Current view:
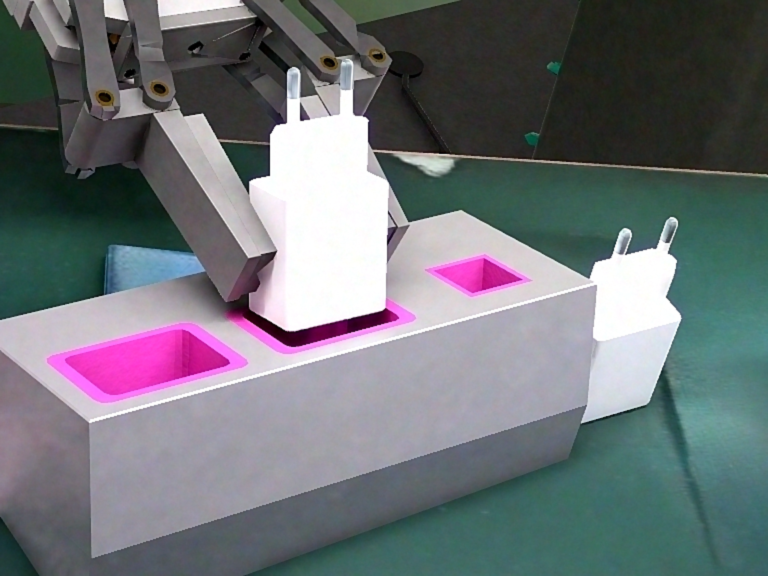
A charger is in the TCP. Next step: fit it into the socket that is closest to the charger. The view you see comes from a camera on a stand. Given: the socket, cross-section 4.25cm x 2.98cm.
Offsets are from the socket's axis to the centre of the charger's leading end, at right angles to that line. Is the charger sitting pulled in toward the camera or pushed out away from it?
Pushed out away from the camera, 2.4 mm.
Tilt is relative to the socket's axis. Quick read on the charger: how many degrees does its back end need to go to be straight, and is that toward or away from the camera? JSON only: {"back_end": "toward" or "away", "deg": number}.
{"back_end": "toward", "deg": 3}
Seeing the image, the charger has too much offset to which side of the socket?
The left
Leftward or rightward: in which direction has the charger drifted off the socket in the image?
Leftward
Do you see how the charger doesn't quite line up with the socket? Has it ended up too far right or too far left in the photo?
It's ended up too far left.
